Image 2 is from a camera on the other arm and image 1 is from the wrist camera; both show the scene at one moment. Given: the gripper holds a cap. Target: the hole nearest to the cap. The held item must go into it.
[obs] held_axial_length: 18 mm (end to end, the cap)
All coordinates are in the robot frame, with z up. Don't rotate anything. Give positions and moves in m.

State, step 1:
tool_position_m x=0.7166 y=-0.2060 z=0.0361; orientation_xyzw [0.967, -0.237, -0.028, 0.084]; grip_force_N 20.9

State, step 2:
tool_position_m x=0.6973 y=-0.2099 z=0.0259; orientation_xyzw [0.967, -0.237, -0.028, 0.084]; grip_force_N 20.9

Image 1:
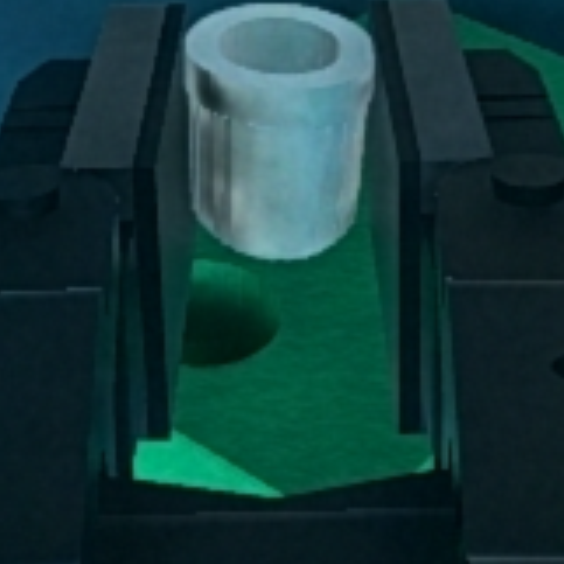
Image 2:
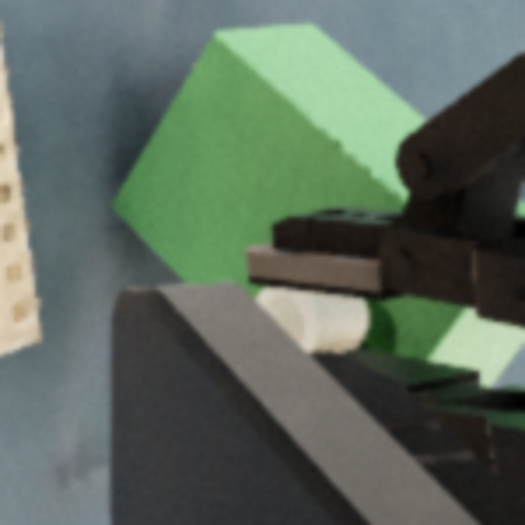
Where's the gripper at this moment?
x=0.6973 y=-0.2099 z=0.0259
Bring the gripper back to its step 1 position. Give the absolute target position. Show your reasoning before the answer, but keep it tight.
Now at x=0.6973 y=-0.2099 z=0.0259
Move by x=0.0193 y=0.0039 z=0.0102
x: 0.6973 + 0.0193 = 0.7166
y: -0.2099 + 0.0039 = -0.2060
z: 0.0259 + 0.0102 = 0.0361
Final answer: x=0.7166 y=-0.2060 z=0.0361
